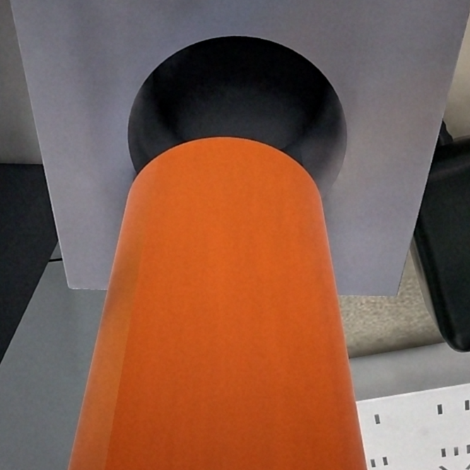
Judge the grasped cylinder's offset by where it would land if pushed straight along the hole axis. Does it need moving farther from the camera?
No.
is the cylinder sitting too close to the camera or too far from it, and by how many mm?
too far from the camera, 15.6 mm
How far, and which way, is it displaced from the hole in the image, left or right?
2.3 mm left
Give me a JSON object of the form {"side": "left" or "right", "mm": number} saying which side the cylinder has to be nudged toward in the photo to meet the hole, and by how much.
{"side": "right", "mm": 2.3}
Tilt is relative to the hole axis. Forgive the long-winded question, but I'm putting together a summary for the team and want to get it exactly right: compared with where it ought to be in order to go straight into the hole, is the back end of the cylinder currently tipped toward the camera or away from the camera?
Away
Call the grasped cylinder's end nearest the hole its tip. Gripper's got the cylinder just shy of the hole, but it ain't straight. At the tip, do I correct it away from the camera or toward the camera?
Away
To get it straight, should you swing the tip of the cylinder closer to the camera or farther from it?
farther
